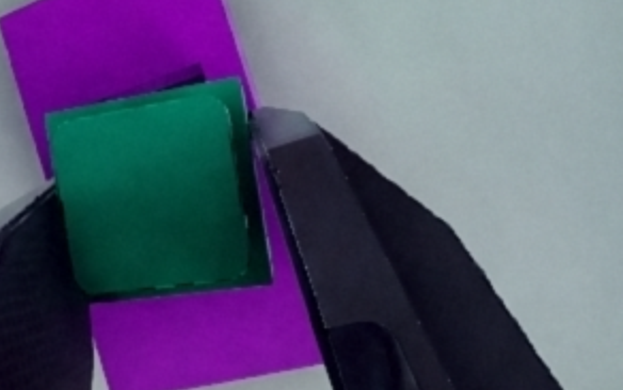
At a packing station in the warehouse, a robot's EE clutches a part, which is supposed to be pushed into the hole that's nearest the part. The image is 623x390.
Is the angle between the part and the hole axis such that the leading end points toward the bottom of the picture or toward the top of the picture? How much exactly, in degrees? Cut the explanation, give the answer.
Down, 1 degree

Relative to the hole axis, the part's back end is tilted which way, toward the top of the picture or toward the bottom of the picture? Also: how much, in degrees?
Up, 1 degree

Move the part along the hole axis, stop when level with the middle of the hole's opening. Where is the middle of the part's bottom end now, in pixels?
(188, 183)

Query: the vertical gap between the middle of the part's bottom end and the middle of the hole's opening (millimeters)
13.6 mm

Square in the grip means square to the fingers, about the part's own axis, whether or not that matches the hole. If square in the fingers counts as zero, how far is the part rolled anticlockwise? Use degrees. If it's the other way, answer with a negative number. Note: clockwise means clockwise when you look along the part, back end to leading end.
-8

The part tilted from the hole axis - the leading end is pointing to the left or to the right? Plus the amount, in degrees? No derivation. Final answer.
Left, 4 degrees

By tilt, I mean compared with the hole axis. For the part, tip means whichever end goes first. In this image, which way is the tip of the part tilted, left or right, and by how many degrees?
Left, 4 degrees

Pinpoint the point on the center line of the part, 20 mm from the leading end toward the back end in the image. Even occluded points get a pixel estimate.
(151, 196)

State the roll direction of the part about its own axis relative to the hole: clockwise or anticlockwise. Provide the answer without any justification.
Clockwise

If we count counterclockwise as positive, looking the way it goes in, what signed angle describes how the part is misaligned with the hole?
-8°

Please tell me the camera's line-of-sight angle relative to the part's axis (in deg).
10 degrees

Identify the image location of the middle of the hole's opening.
(152, 159)

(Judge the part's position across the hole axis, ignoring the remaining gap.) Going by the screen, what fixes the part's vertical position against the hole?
Bring it higher

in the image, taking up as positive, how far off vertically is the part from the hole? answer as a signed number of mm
-5.0 mm
